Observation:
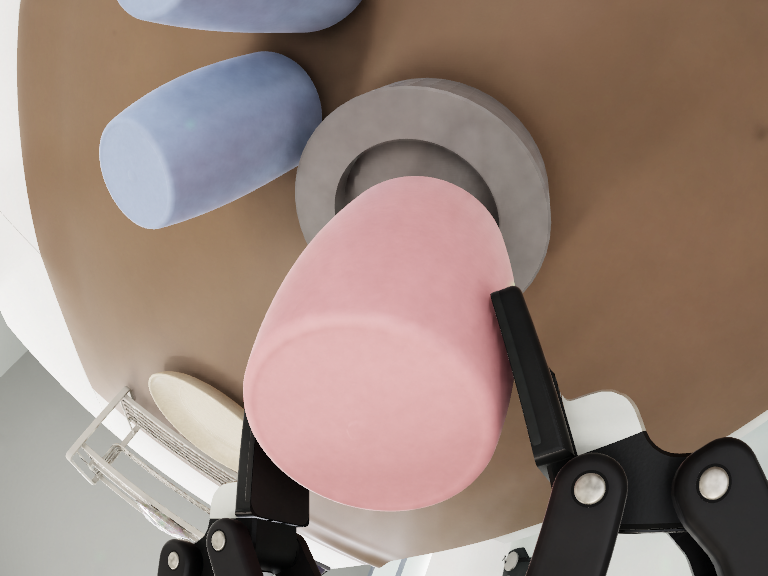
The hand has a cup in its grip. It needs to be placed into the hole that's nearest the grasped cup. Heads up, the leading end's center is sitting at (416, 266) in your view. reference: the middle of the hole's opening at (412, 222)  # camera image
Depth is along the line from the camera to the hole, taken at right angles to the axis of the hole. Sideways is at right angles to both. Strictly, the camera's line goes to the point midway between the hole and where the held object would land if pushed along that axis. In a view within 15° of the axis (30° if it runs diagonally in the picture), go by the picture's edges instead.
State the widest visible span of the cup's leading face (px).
178

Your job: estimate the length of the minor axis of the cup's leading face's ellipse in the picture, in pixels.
168

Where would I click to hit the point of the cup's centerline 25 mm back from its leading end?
(409, 287)

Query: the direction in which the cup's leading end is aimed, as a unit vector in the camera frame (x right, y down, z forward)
[0.17, -0.36, 0.92]

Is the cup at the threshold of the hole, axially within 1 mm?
No

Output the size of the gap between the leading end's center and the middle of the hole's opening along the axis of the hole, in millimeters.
28.0

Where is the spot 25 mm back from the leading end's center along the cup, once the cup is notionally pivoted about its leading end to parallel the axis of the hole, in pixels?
(398, 301)

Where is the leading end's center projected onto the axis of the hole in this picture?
(394, 251)

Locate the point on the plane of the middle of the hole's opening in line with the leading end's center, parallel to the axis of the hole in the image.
(431, 236)

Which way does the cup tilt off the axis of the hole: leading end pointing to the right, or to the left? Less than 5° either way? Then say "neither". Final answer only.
neither

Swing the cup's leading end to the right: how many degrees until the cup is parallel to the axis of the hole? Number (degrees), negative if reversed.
2

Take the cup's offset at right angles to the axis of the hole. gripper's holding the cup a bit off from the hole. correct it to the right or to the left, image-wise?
to the left

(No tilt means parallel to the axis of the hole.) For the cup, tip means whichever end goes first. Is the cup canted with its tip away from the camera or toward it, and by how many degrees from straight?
Tip away from the camera, 18°

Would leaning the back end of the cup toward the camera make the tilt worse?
Yes
